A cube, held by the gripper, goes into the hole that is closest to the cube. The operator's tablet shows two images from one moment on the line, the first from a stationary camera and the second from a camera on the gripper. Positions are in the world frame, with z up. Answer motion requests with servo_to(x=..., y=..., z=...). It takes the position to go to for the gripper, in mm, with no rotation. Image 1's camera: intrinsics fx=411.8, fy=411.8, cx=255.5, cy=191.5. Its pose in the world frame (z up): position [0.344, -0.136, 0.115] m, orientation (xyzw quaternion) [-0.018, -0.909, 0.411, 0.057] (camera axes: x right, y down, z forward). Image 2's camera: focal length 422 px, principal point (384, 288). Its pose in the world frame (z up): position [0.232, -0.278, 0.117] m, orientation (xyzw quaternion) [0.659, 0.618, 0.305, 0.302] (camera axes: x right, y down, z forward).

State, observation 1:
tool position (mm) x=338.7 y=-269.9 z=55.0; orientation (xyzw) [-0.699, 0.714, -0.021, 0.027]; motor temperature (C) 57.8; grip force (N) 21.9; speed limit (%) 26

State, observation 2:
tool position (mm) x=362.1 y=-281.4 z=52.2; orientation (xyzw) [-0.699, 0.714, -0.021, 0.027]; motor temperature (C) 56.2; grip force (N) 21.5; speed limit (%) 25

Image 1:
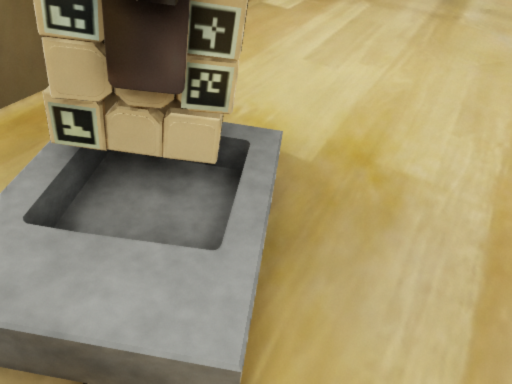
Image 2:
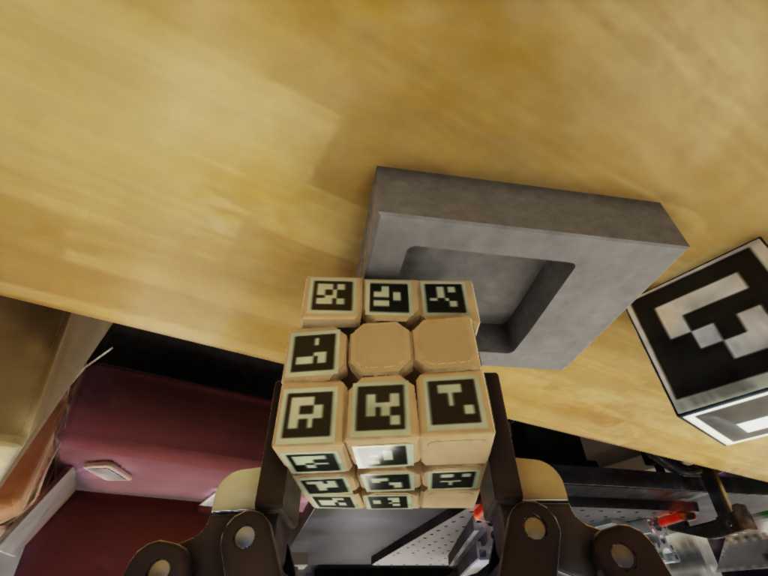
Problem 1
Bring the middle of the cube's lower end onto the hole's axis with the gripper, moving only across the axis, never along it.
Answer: servo_to(x=358.9, y=-250.1, z=52.2)
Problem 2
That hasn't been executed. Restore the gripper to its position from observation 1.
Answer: servo_to(x=338.7, y=-269.9, z=55.0)
